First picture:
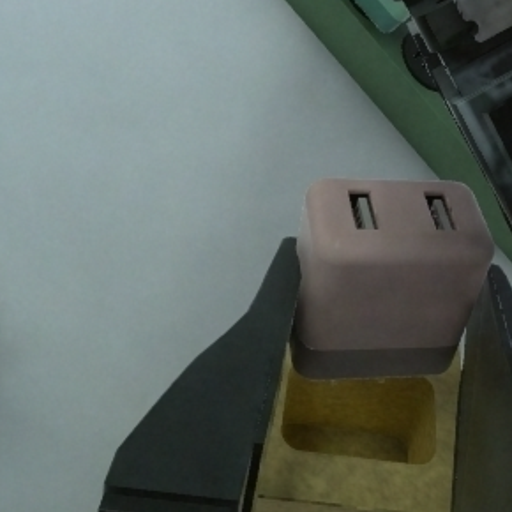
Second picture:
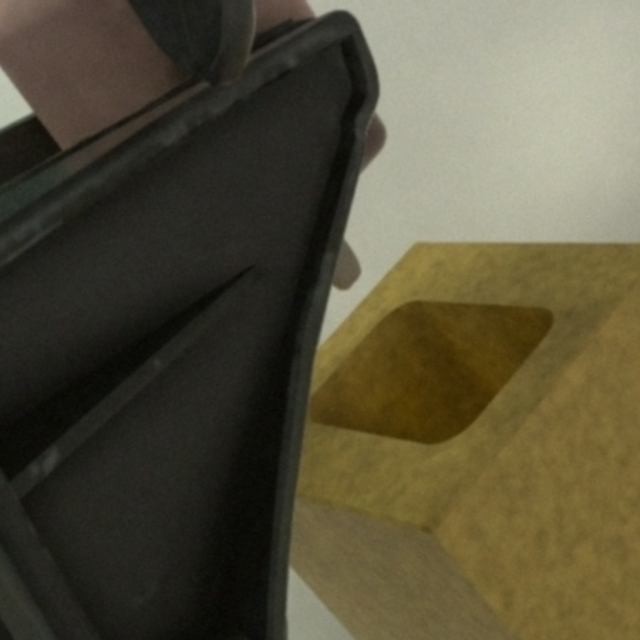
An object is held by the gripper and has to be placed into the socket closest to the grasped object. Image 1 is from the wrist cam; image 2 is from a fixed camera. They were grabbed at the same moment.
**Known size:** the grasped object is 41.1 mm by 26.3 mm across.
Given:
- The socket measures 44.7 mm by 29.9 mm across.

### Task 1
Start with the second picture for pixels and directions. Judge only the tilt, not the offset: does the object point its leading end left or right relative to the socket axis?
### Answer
Left
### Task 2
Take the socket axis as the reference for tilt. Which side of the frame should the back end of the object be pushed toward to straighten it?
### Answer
Left
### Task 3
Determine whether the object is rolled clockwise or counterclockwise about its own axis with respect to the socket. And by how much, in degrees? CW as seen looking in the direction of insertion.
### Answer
Counterclockwise, 11°
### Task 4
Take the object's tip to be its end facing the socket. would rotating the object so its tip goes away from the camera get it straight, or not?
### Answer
yes
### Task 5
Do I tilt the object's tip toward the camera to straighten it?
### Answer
No.
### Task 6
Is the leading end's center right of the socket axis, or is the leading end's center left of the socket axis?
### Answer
Left
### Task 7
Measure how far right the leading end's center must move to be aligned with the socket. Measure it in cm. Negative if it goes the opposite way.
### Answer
0.48
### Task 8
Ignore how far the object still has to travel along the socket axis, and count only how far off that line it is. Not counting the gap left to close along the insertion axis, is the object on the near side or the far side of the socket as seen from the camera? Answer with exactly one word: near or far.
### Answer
far
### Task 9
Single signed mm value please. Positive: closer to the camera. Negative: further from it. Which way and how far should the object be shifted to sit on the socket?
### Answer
3.1
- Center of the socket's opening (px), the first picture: (361, 409)
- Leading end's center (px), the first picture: (356, 377)
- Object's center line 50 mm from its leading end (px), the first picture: (392, 245)
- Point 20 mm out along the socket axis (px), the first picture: (374, 370)
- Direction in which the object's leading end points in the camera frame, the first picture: [-0.19, 0.77, 0.61]
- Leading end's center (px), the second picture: (325, 287)
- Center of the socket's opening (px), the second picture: (422, 366)
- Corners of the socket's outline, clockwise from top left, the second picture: (399, 299), (568, 308), (451, 449), (291, 418)
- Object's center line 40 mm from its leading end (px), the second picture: (177, 72)
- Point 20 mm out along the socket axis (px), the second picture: (353, 274)
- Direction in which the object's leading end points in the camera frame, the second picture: [0.51, 0.74, 0.45]
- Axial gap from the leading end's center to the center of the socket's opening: 1.98 cm
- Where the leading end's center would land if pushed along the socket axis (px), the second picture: (393, 377)
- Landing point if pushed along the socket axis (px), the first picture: (344, 417)
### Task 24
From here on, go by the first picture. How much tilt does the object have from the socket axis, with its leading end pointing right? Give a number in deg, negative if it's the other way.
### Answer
1
